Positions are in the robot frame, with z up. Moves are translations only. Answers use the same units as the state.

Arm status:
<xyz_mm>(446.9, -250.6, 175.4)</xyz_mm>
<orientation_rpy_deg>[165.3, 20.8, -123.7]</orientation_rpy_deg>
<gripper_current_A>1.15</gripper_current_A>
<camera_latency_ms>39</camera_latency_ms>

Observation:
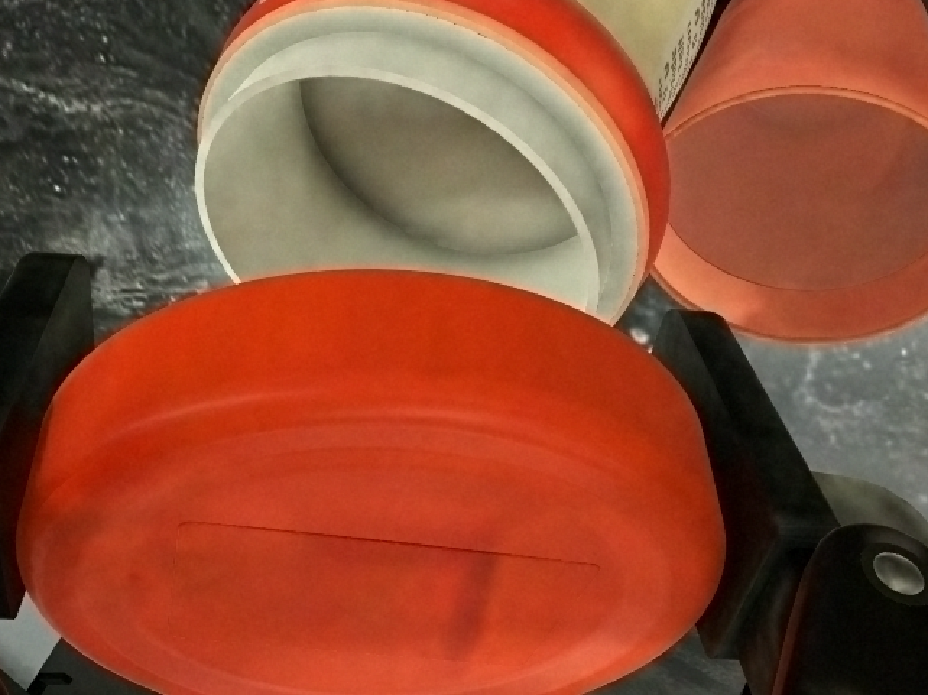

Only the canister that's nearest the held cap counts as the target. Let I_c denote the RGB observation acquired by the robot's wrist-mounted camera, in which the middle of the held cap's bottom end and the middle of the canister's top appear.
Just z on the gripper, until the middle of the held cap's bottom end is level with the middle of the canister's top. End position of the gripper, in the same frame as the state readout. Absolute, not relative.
(446.9, -250.6, 135.0)

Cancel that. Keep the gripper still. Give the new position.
(446.9, -250.6, 175.4)

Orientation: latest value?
[165.3, 20.8, -123.7]
